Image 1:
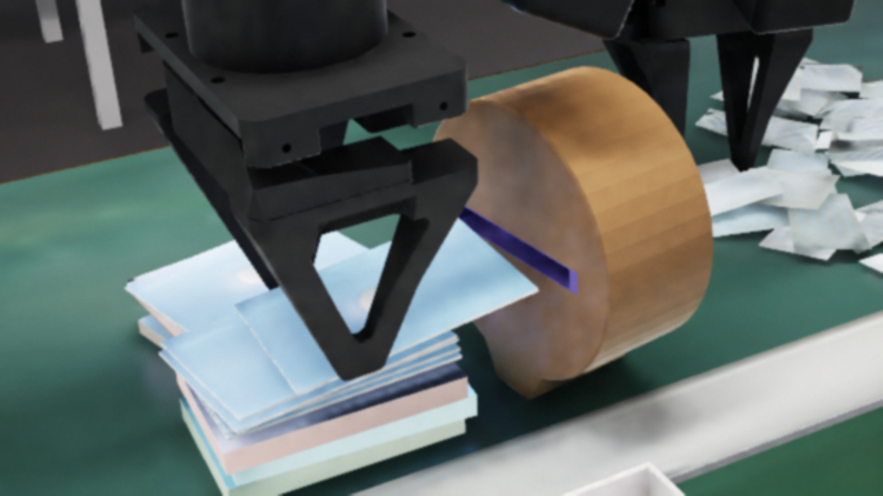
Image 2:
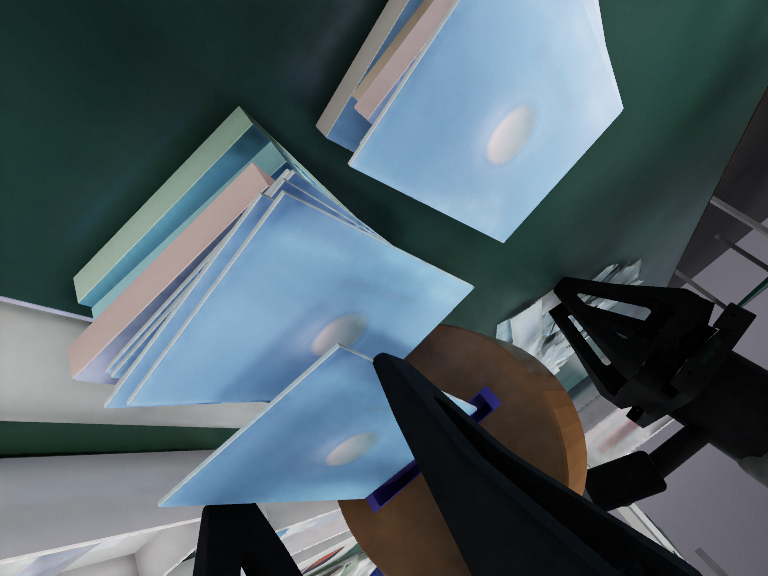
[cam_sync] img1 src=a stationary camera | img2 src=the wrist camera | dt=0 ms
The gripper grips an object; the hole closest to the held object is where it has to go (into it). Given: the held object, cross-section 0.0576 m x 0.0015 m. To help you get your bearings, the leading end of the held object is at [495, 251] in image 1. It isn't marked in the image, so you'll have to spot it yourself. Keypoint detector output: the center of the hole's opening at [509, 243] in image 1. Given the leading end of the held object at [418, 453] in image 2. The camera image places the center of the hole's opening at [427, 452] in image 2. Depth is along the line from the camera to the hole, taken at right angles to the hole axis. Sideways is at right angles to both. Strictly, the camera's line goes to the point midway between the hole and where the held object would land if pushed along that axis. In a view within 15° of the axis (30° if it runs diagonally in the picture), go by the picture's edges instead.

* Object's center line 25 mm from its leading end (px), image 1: [431, 278]
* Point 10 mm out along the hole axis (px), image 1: [486, 252]
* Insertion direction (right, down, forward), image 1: [0.82, -0.31, 0.49]
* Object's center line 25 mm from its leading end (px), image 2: [385, 449]
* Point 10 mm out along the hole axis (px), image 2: [415, 455]
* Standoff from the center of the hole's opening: 7 mm
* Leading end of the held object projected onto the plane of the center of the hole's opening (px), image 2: [426, 451]
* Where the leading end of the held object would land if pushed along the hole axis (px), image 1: [510, 245]
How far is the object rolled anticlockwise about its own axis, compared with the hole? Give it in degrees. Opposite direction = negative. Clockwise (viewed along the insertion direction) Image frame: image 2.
-1
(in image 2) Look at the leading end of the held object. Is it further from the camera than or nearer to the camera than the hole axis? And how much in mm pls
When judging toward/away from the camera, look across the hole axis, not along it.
1 mm further
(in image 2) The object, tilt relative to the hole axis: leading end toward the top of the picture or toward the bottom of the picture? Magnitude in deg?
9 degrees down
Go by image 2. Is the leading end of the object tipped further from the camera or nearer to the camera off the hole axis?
Further
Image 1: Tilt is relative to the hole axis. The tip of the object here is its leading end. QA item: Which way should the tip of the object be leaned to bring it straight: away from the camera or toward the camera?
The tip should be leaned 11° away from the camera.
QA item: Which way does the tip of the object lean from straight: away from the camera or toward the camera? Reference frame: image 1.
The tip leans 11° toward the camera.
